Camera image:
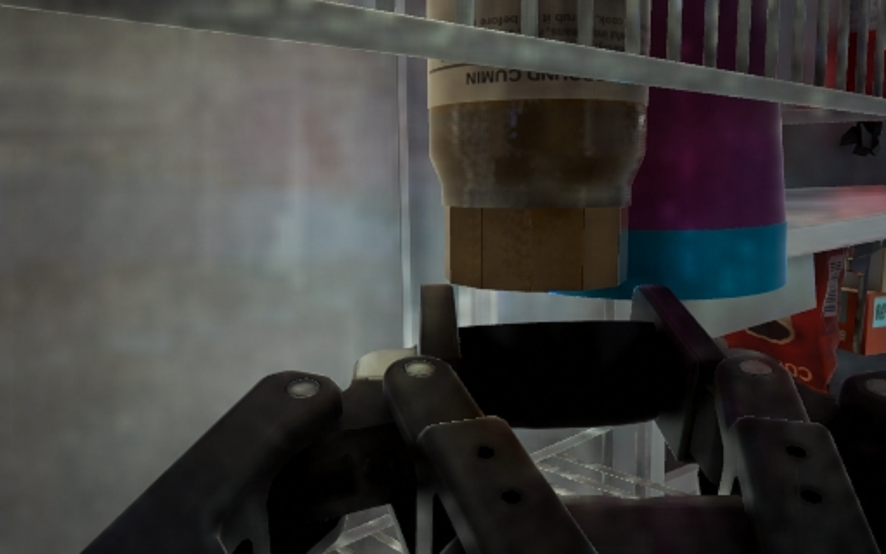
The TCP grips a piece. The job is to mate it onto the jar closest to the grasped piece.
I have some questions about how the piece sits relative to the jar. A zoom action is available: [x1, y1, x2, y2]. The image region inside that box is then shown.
[340, 160, 690, 510]
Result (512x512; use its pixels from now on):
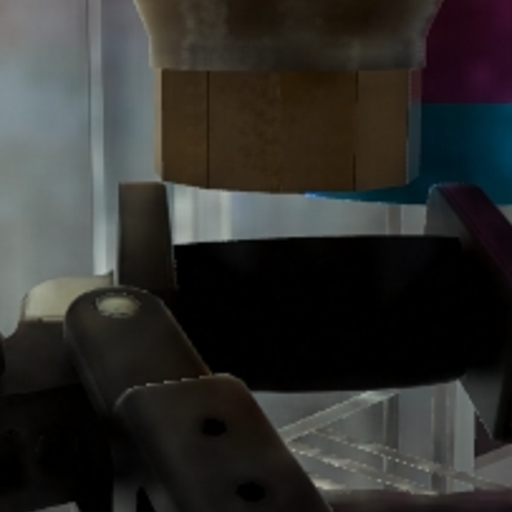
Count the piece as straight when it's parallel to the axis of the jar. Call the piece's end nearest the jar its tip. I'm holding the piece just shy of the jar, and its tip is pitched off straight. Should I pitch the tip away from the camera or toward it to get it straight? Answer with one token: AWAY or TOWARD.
TOWARD
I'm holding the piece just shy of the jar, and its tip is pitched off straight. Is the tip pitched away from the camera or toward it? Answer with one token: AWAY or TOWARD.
AWAY
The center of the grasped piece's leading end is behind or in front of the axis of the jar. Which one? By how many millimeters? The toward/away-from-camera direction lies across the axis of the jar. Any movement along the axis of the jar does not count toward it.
Unclear from this view: somewhere between 6.0 mm in front and 5.0 mm behind. I'd look again from closer, or from another side.
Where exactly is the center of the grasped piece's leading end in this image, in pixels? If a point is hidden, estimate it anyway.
[305, 243]
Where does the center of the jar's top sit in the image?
[285, 174]
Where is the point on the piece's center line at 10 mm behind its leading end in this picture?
[308, 312]
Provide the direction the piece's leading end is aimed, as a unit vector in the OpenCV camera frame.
[-0.03, -0.99, 0.11]
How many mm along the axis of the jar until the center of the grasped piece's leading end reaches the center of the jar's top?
10.1 mm
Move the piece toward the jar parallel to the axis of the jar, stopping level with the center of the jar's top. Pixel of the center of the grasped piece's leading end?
[306, 175]
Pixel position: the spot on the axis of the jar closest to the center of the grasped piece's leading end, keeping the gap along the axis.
[285, 242]
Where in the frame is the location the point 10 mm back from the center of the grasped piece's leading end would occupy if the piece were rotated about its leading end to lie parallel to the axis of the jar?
[304, 310]
